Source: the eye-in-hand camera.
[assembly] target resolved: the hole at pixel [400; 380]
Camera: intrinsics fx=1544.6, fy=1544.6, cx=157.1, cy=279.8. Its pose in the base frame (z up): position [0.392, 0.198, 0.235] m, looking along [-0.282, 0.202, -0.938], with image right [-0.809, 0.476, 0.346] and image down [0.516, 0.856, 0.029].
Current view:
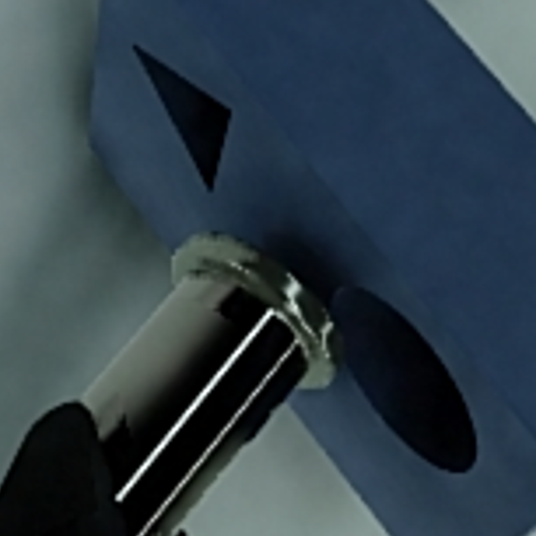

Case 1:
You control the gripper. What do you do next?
Tilt the held pin's back end 16° toward the top of the picture and 4° further from the camera, pivoting on its leading end. Shift the held pin 17.7 mm toward the bottom of the picture and 8.4 mm nearer to the camera. Then guide it straight in.

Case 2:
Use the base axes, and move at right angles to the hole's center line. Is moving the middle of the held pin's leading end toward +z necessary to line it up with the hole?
Yes

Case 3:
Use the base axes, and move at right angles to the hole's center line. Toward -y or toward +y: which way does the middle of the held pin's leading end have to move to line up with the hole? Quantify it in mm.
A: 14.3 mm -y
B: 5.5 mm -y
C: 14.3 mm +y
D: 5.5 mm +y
C

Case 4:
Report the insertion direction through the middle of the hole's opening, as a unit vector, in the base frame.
[-1.00, 0.00, 0.00]

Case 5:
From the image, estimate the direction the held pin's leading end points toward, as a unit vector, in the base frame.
[-0.96, -0.24, -0.14]

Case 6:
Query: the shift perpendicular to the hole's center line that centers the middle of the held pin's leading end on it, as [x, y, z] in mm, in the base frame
[0.0, 14.3, 13.4]

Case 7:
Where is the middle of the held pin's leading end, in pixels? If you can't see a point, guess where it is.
(266, 300)

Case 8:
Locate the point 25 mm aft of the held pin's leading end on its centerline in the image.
(145, 444)

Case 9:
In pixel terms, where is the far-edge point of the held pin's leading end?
(239, 325)

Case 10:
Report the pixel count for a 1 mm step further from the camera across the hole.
3.1

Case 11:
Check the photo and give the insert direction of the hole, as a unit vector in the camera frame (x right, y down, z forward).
[0.81, -0.52, 0.28]

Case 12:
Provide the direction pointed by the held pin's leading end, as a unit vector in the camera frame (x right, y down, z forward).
[0.62, -0.70, 0.36]

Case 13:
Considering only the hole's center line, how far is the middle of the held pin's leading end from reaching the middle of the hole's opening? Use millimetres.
5.6 mm

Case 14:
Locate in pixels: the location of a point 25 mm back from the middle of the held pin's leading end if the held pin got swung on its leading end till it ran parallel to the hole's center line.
(107, 405)

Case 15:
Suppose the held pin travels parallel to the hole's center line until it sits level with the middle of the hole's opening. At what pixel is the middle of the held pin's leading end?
(300, 277)
